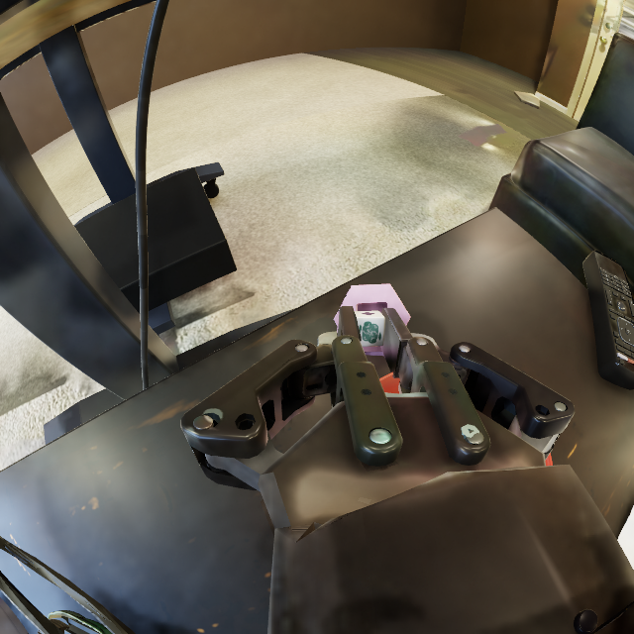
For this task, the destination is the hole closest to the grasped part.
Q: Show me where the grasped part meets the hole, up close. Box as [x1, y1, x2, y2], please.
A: [320, 270, 420, 370]
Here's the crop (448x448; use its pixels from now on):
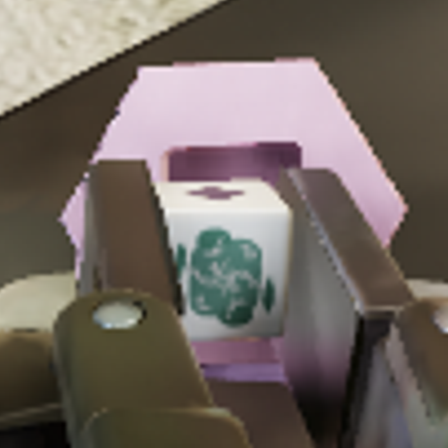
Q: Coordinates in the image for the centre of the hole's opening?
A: (232, 214)
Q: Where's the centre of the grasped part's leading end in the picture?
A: (202, 242)
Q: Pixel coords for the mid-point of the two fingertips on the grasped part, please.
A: (207, 236)
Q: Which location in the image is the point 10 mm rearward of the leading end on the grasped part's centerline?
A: (214, 263)
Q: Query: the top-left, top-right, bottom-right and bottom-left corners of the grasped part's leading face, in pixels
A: (141, 178), (267, 178), (260, 303), (137, 304)
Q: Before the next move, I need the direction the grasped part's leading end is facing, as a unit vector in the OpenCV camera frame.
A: [0.00, -0.24, 0.97]
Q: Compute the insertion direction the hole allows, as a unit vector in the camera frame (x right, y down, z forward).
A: [0.21, -0.03, 0.98]
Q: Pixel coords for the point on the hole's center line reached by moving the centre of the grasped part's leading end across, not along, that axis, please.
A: (231, 216)
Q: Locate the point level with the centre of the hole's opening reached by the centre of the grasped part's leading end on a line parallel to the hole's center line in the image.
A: (204, 240)
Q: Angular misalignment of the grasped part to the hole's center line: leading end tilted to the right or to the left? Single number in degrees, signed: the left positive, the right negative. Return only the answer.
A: 12
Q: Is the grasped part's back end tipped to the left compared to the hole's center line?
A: No
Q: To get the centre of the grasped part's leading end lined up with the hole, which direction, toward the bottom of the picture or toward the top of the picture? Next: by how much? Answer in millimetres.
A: 3.3 mm up
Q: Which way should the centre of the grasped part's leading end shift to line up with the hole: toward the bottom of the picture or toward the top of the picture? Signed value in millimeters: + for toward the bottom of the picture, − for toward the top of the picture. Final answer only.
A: -3.3
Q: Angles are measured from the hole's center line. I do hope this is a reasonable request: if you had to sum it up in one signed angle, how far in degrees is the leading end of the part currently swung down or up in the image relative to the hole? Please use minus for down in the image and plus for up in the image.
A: +12°
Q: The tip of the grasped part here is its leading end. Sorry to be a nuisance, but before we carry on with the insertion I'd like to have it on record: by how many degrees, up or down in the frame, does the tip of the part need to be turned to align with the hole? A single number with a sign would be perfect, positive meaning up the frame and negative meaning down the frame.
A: -12°
